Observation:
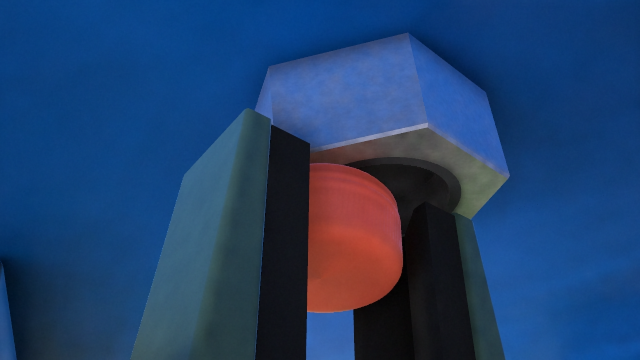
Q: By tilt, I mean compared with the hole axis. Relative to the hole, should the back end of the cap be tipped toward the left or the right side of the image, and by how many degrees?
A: Toward the right side, 6 degrees
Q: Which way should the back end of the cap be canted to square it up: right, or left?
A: It should be canted right.
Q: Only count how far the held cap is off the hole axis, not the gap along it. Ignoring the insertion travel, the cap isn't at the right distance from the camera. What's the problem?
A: It's too close to the camera.
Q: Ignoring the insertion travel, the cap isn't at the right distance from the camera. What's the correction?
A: Move it farther from the camera.
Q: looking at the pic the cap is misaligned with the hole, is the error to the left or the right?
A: to the left
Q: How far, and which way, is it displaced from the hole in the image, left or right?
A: 9.9 mm left
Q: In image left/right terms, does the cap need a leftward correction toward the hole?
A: No
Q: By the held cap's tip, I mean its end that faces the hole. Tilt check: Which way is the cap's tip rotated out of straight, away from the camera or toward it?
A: The tip is rotated 8° away from the camera.
